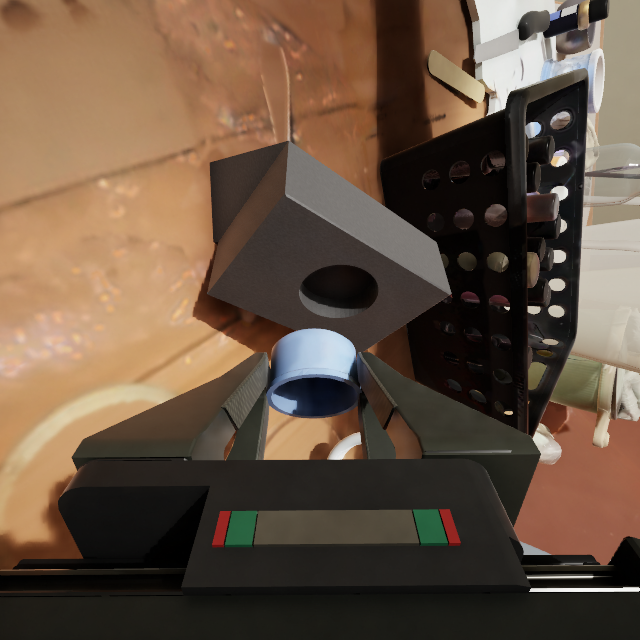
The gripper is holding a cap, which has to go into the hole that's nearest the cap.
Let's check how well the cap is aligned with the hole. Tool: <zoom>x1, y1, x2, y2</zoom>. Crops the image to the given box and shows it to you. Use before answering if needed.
<zoom>160, 200, 390, 430</zoom>
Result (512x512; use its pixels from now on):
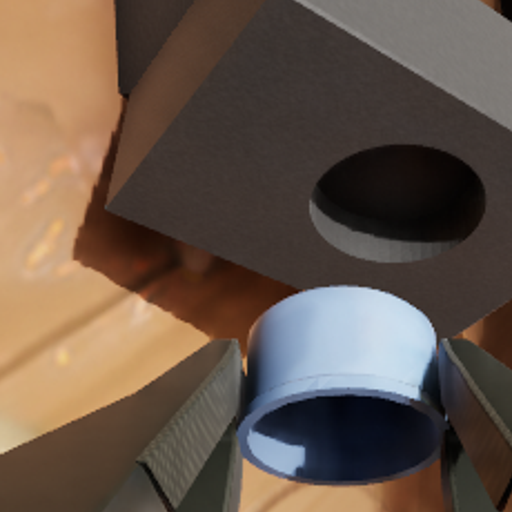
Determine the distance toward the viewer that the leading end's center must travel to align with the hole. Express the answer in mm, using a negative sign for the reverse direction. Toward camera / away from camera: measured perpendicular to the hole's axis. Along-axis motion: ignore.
-4.7
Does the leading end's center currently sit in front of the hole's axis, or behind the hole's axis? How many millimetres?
4.7 mm in front
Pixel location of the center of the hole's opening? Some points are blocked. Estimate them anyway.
[397, 208]
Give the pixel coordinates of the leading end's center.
[341, 335]
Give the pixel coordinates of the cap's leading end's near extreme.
[337, 280]
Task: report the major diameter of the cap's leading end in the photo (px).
180
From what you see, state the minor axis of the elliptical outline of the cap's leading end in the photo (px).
100
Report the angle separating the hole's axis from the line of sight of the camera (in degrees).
49
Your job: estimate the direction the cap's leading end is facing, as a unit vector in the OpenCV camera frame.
[-0.02, -0.79, 0.61]
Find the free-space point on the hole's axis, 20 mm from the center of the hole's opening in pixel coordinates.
[402, 289]
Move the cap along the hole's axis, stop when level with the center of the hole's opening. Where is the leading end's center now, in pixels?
[341, 194]
